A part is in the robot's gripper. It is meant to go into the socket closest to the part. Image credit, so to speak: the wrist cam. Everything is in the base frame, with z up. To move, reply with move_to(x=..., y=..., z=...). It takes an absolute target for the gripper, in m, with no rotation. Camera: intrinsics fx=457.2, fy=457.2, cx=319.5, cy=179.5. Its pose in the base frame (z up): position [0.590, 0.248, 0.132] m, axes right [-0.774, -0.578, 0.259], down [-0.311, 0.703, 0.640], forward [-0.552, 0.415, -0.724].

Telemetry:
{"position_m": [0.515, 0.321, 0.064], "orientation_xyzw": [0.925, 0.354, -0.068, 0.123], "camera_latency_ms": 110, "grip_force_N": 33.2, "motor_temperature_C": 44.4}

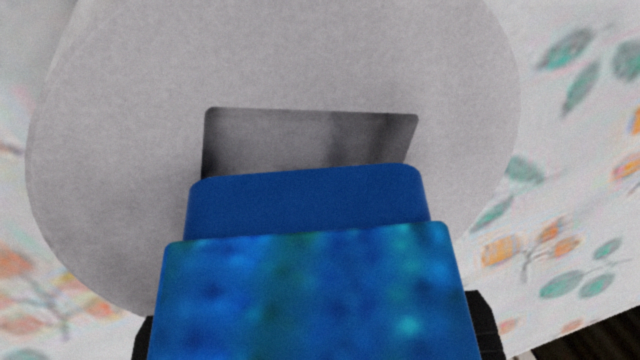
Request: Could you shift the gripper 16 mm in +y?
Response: move_to(x=0.515, y=0.337, z=0.064)
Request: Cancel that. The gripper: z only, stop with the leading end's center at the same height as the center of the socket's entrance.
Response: move_to(x=0.515, y=0.321, z=0.051)
